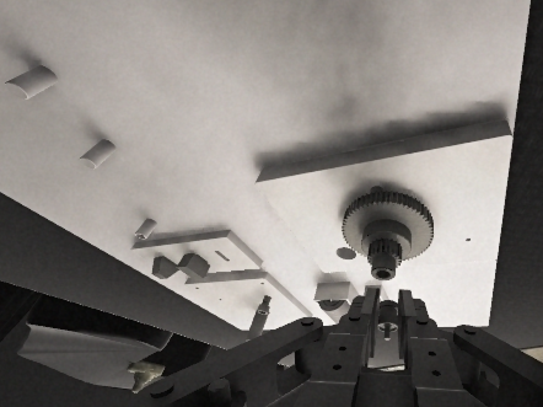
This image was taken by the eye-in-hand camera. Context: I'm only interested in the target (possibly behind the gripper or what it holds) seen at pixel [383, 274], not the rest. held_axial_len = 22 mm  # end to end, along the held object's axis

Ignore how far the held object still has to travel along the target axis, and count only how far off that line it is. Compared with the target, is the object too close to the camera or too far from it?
Too far
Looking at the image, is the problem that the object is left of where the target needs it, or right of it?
It's right of it.
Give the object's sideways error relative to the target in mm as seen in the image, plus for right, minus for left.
+5.1 mm
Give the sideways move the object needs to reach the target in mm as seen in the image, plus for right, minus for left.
-5.1 mm
